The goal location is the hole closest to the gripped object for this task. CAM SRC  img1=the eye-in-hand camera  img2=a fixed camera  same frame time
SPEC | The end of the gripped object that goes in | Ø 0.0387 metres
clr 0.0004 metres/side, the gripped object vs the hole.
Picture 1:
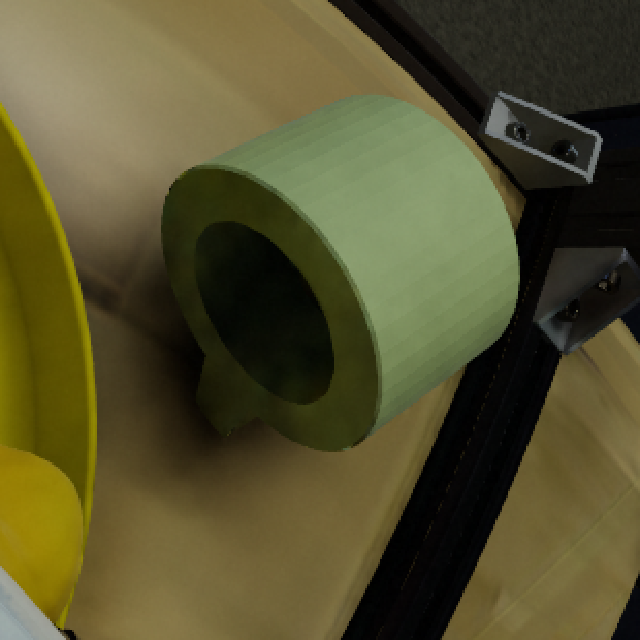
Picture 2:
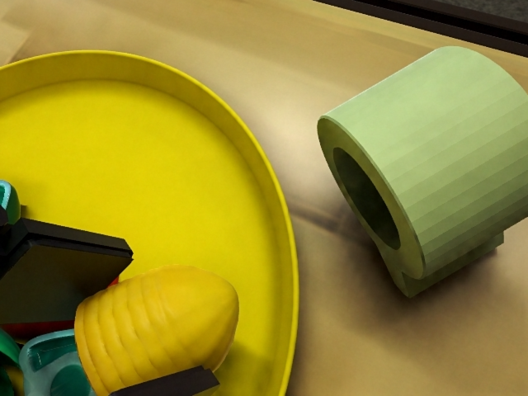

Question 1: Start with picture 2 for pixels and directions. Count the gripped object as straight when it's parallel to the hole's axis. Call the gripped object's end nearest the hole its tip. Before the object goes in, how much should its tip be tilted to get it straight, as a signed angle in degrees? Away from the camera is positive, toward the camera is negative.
-3°
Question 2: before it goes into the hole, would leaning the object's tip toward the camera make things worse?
no
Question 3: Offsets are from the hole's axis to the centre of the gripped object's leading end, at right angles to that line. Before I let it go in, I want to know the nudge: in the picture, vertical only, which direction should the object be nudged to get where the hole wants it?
Up
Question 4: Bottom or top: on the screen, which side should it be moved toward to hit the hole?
top
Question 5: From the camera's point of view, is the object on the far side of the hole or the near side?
The near side
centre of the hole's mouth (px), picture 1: (260, 314)
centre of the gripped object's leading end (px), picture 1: (68, 483)
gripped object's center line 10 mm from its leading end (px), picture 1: (21, 516)
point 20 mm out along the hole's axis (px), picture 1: (181, 362)
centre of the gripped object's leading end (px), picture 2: (234, 290)
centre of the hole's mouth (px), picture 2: (364, 198)
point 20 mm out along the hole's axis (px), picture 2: (312, 228)
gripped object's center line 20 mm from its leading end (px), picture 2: (178, 322)
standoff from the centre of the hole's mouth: 51.4 mm
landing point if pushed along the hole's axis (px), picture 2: (376, 207)
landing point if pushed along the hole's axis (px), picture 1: (290, 343)
